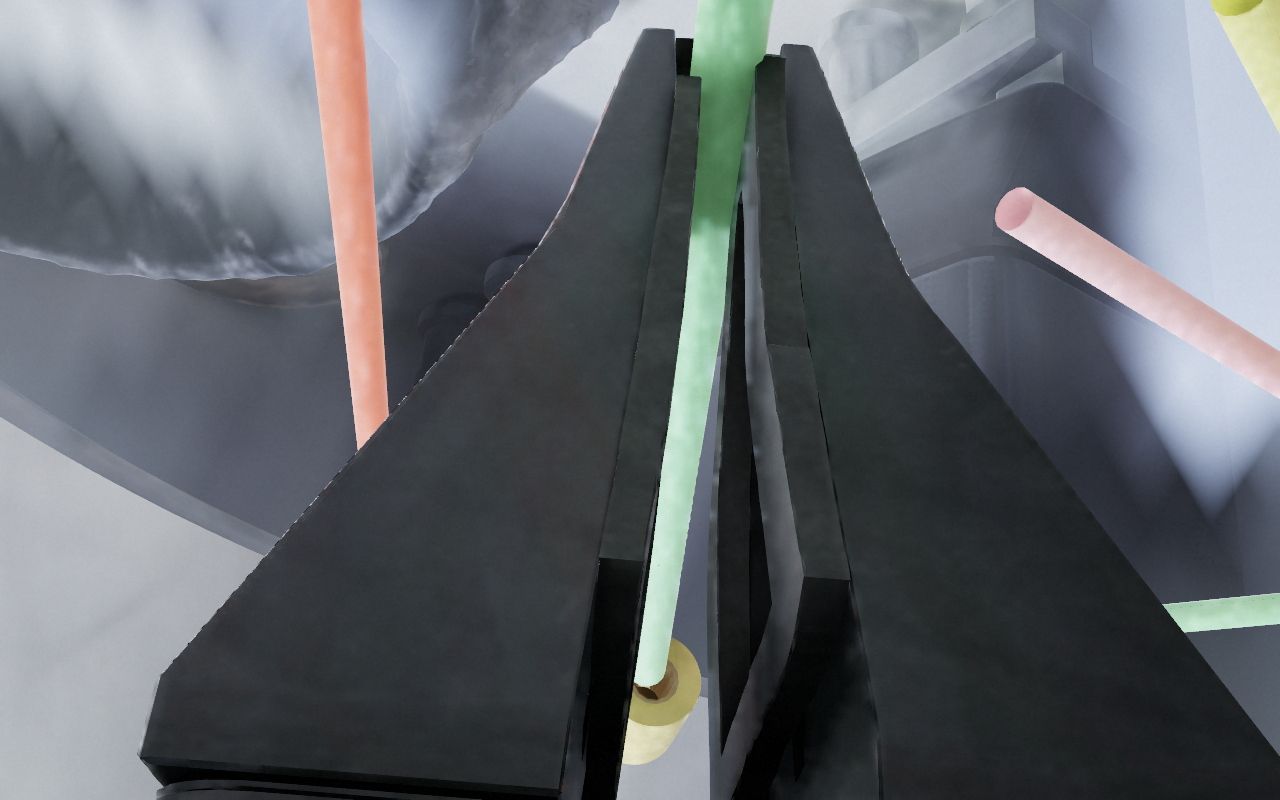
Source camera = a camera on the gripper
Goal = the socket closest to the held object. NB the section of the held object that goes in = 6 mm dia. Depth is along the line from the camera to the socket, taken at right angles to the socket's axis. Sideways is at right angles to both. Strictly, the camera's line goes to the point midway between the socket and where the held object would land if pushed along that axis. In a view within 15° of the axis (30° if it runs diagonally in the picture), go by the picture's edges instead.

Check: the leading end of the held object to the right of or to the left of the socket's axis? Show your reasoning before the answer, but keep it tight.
Leading end at (646, 668), socket at (653, 679)
Gap along the axis ≈ 4.8 mm
Pushed straight in, it lands at (642, 676)
Its miss has a component of 11.4 px to the left
Scale that way ≈ 6.32 px/mm
Offset = 11.4 / 6.32 = 1.8 mm
Answer: left
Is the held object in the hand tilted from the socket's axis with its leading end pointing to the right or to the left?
right
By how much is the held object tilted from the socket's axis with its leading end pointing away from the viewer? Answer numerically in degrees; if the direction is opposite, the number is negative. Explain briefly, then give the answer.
Leading end at (646, 668)
50 mm back along its center line: (666, 521)
If it were straight, that would be at (696, 562)
The difference has a component of 25.0 px away from the viewer
At about 7.29 px/mm, that's 25.0 / 7.29 = 3.4 mm
Its back end leans asin(3.4 / 50) = 4° that way, so its leading end points toward the viewer
Answer: -4
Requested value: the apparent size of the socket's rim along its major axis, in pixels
42 px
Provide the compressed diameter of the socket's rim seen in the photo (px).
40 px
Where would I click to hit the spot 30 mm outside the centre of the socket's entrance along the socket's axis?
(681, 623)
